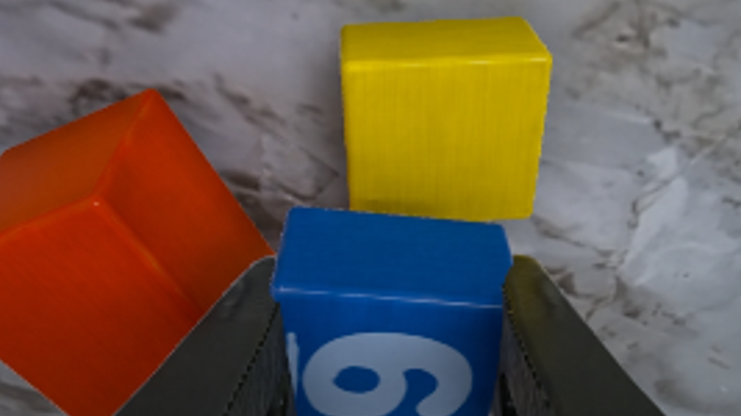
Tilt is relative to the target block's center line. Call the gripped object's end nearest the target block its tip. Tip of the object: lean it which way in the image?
Left

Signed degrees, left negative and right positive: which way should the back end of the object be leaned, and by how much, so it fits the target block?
+4°

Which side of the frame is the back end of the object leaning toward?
Left

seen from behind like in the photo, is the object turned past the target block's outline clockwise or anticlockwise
clockwise

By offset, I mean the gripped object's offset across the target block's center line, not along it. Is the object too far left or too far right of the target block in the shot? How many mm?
Left, 12 mm

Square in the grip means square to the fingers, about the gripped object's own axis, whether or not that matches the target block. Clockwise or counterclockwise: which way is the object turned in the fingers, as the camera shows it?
clockwise

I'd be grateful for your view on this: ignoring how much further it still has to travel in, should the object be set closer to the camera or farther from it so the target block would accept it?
closer

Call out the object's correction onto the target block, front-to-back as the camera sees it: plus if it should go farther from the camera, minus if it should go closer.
-13 mm
